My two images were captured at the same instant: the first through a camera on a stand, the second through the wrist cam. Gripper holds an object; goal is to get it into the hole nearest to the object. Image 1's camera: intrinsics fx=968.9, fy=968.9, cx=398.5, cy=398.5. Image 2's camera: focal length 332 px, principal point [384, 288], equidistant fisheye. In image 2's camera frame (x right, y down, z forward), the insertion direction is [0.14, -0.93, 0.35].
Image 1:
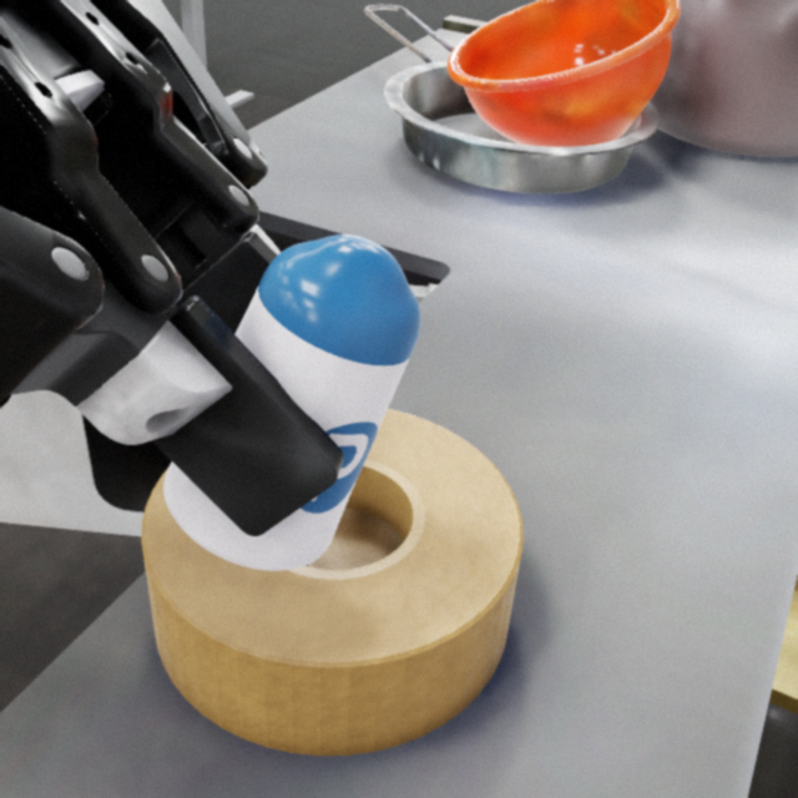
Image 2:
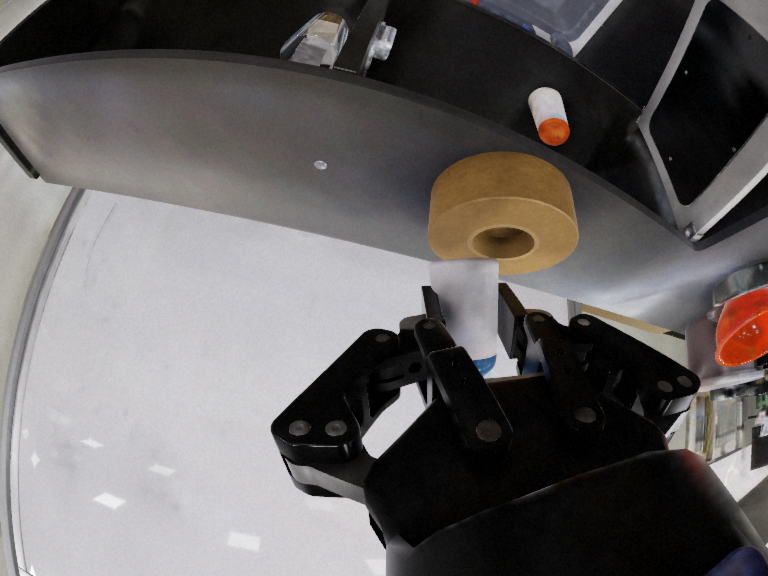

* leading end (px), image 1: [247, 512]
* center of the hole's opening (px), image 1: [335, 512]
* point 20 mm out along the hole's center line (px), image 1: [336, 443]
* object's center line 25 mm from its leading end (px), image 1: [293, 411]
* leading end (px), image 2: [463, 260]
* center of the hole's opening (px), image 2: [503, 244]
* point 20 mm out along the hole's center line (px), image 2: [503, 277]
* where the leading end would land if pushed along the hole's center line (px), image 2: [464, 226]
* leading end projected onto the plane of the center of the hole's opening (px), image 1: [250, 582]
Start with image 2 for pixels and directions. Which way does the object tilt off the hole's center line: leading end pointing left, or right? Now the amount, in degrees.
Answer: 5° left
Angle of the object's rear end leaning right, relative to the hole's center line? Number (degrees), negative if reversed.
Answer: +5
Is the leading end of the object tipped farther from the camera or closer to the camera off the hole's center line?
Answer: closer
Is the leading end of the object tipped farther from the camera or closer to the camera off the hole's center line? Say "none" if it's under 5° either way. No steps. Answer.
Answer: closer
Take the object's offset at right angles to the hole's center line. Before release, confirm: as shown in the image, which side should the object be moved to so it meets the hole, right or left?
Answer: Right
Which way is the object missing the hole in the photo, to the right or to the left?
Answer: It's missing it to the left.
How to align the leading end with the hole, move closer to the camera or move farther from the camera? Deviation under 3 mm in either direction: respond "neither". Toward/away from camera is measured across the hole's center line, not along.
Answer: farther
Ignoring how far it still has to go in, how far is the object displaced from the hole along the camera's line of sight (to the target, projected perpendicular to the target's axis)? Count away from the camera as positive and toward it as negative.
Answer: -17.7 mm
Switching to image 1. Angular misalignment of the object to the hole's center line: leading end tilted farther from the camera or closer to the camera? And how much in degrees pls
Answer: 4° closer
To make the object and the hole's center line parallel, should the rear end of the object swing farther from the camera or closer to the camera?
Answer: closer
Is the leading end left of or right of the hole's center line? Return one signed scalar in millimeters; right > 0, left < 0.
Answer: -18.4
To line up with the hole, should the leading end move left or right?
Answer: right
